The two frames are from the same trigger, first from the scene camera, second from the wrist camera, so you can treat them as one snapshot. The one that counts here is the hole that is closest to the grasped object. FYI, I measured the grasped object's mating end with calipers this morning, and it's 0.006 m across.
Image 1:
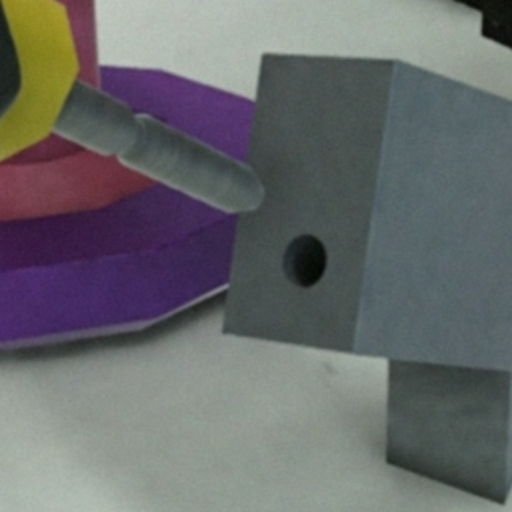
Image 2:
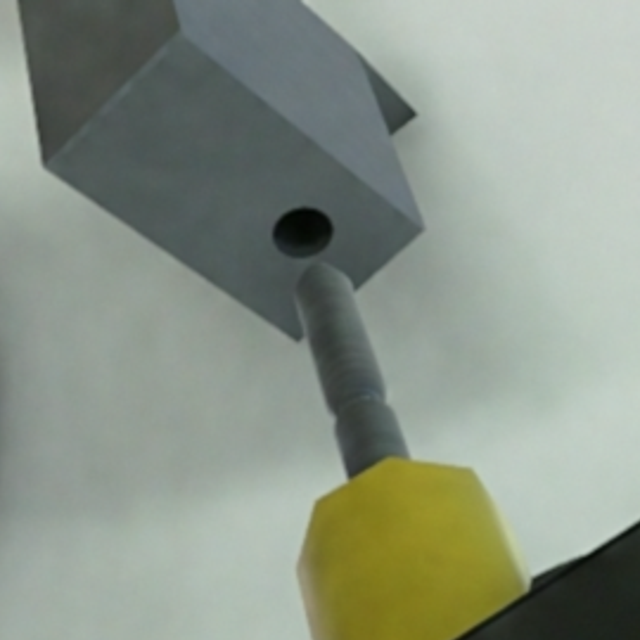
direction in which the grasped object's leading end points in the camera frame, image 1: [0.46, 0.21, 0.86]
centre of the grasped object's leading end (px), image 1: [253, 196]
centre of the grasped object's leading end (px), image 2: [317, 275]
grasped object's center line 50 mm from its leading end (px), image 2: [408, 561]
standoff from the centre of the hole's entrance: 17.9 mm
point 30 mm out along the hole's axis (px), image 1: [155, 235]
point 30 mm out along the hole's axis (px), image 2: [356, 401]
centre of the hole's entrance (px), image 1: [304, 261]
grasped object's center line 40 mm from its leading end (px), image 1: [51, 98]
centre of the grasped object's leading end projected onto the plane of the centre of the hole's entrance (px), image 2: [287, 179]
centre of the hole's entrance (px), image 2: [303, 233]
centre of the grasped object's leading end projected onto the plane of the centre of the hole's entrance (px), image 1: [336, 214]

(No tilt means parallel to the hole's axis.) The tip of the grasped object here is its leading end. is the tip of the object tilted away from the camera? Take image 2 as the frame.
yes

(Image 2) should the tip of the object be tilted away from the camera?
no

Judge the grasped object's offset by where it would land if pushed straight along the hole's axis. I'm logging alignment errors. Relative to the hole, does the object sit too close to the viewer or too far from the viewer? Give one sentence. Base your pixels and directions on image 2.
It sits too close to the viewer.
